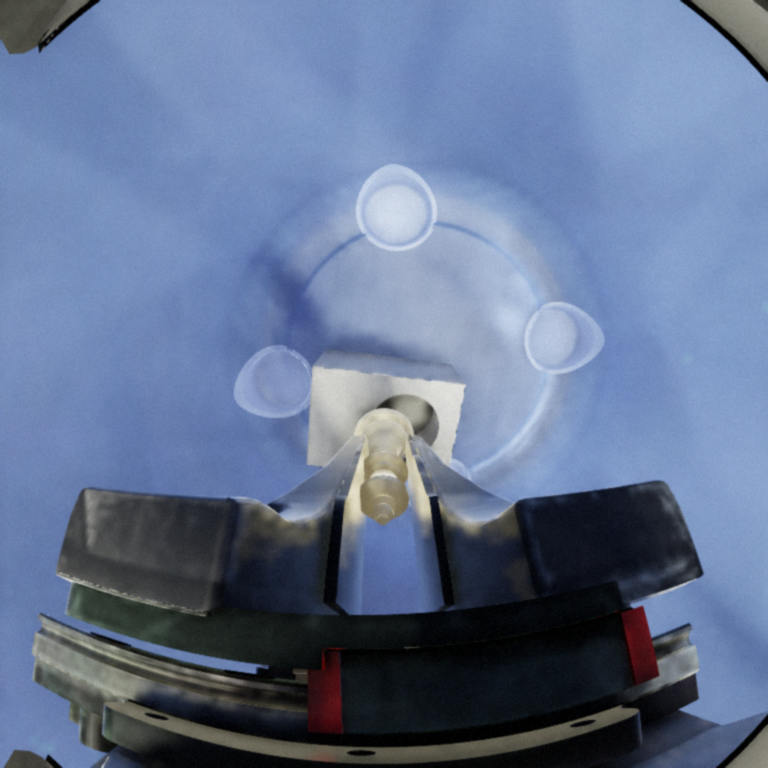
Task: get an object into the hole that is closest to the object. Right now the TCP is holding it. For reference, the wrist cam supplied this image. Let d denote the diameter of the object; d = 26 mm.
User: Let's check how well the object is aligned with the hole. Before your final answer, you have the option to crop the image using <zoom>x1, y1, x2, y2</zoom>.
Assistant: <zoom>290, 350, 470, 530</zoom>
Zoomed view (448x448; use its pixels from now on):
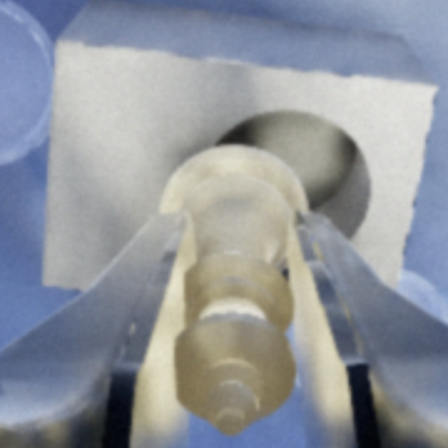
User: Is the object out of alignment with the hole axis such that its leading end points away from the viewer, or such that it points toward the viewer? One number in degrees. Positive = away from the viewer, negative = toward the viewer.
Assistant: -0.9
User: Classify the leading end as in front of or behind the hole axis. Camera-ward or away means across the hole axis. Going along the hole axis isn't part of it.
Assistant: behind
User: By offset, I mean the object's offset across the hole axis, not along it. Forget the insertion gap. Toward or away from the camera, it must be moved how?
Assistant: Toward the camera
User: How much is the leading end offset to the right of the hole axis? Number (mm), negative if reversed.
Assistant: -9
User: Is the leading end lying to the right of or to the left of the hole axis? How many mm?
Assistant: 9 mm left
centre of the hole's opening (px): [285, 192]
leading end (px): [234, 212]
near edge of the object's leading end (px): [230, 143]
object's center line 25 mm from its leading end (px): [233, 281]
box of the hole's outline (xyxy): [199, 110, 370, 268]
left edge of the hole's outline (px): [199, 195]
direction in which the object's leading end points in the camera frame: [0.01, -0.29, 0.96]
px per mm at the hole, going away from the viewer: 5.2
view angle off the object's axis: 24.5°
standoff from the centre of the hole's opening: 4 mm
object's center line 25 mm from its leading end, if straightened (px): [232, 278]
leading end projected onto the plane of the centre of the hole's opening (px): [234, 204]
